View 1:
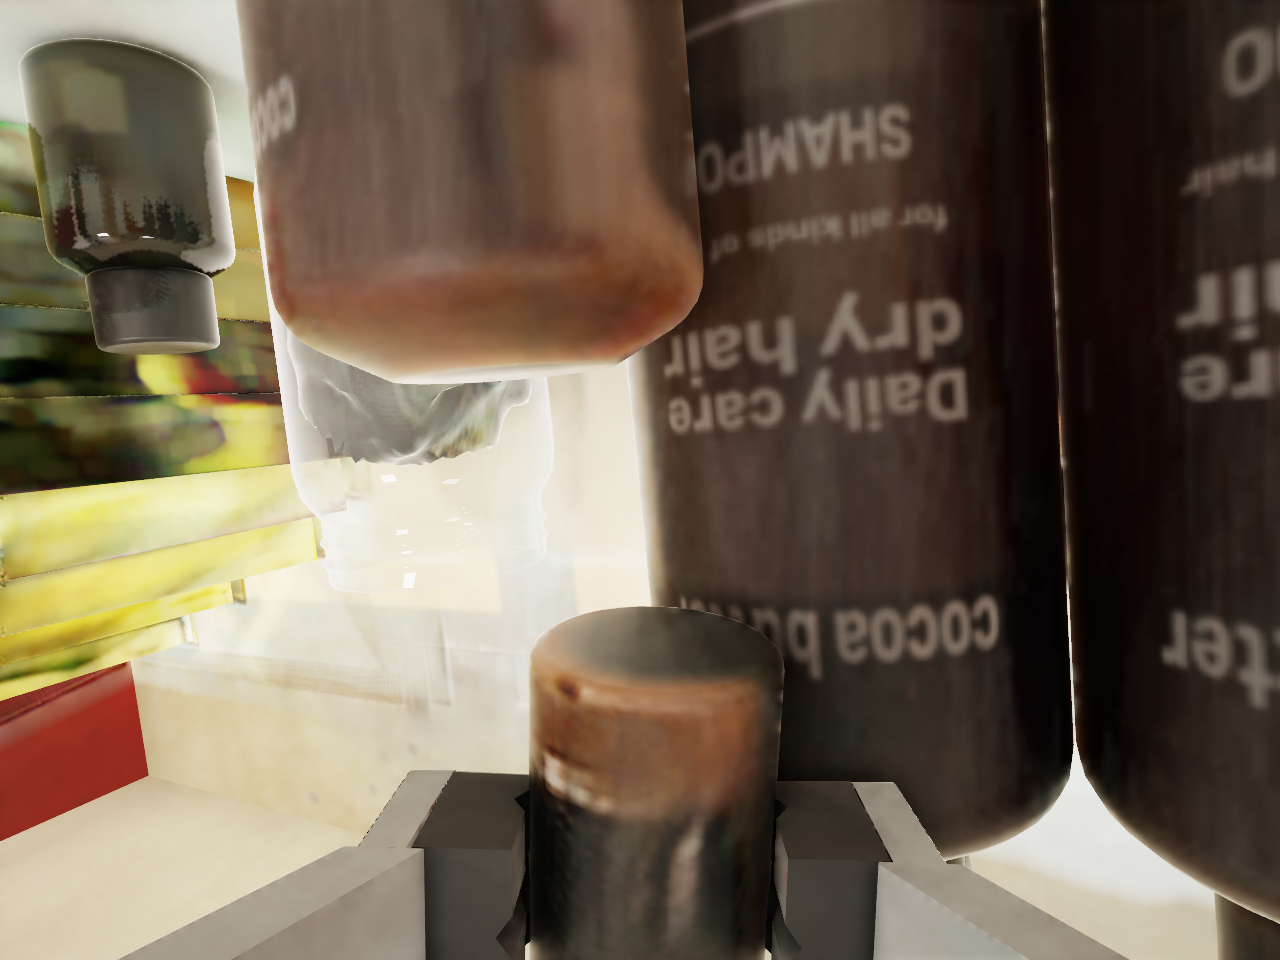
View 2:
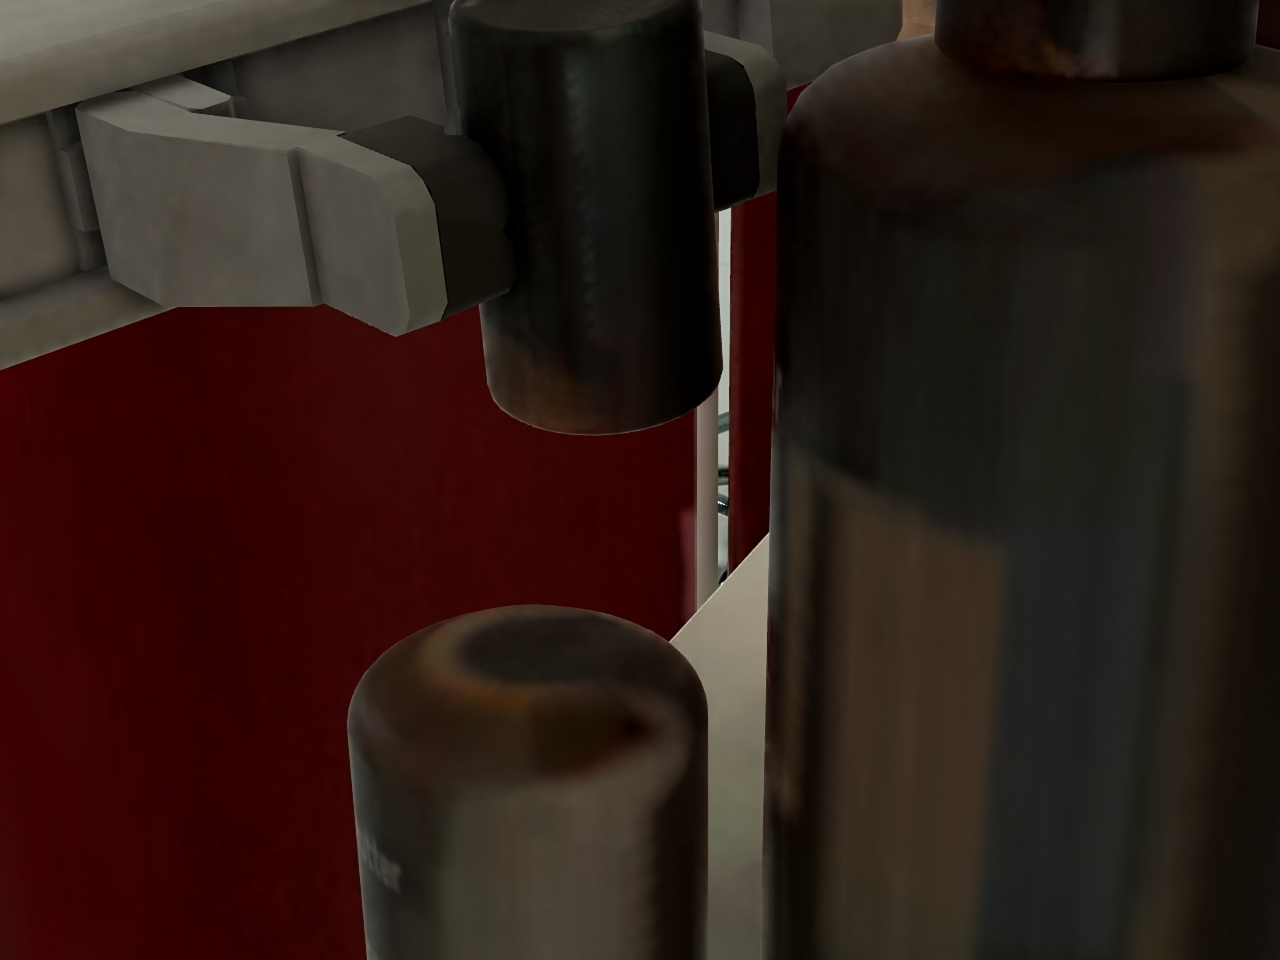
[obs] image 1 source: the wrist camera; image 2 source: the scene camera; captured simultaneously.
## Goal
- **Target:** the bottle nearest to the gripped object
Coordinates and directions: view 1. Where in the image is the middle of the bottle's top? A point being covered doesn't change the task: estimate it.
(509, 373)
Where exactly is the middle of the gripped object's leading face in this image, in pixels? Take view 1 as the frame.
(656, 642)
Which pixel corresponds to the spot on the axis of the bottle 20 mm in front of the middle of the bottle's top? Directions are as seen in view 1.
(530, 559)
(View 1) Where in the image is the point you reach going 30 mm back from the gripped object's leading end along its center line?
(648, 893)
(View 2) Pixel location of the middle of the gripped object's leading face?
(606, 382)
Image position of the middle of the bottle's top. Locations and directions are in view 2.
(527, 648)
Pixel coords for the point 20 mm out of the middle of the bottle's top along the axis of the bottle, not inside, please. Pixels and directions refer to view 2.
(522, 492)
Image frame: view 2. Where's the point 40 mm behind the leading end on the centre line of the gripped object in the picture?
(578, 50)
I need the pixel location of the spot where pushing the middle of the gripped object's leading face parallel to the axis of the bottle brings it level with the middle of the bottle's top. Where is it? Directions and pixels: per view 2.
(609, 615)
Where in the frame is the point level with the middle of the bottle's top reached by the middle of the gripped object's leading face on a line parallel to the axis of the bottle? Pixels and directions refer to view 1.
(629, 361)
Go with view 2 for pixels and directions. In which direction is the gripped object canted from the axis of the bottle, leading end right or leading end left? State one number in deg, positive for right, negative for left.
4
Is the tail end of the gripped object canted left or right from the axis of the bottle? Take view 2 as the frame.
Left
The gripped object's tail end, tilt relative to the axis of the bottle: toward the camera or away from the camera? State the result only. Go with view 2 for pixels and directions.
Toward
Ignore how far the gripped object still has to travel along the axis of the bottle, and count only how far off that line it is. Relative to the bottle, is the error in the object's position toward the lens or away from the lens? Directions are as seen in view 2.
Away from the lens
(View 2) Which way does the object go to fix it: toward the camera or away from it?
Toward the camera, 8.0 mm.
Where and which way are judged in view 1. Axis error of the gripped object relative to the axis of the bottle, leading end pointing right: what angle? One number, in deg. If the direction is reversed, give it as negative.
7
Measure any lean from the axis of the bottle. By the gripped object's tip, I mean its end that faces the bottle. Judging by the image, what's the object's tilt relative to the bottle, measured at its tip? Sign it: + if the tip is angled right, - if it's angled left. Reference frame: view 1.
7°
